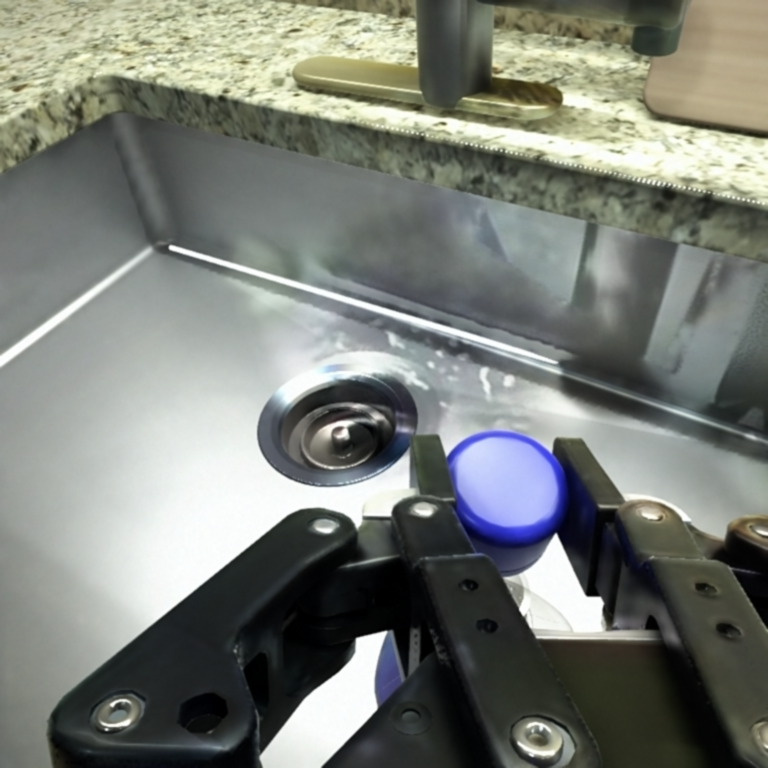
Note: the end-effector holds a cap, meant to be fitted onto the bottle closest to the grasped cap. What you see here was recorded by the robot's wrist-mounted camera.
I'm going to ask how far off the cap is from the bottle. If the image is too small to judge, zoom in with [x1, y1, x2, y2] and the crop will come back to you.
[320, 370, 610, 660]
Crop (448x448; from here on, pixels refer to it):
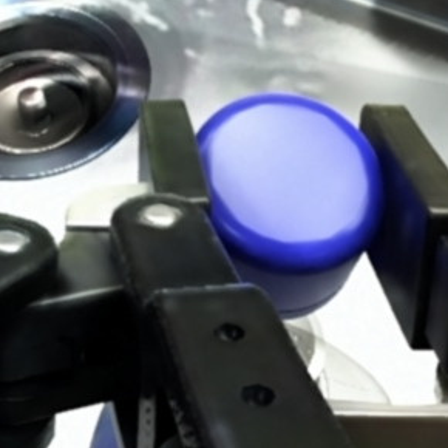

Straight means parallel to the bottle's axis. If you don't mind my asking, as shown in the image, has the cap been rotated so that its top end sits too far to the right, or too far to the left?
Its top end sits 7.0° too far to the right.

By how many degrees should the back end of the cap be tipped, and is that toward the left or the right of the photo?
7.0°, toward the left.

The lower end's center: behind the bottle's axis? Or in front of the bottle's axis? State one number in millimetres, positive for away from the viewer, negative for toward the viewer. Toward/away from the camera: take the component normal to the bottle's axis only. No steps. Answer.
2.7

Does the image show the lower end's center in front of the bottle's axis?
No

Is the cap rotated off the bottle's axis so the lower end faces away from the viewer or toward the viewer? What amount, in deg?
6.6° away

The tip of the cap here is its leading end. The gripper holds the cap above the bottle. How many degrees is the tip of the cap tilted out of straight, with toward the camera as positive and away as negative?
-6.6°
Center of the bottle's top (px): [256, 338]
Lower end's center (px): [264, 233]
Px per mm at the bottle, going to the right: 5.5
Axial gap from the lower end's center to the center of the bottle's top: 31.7 mm
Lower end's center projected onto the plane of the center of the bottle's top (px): [257, 325]
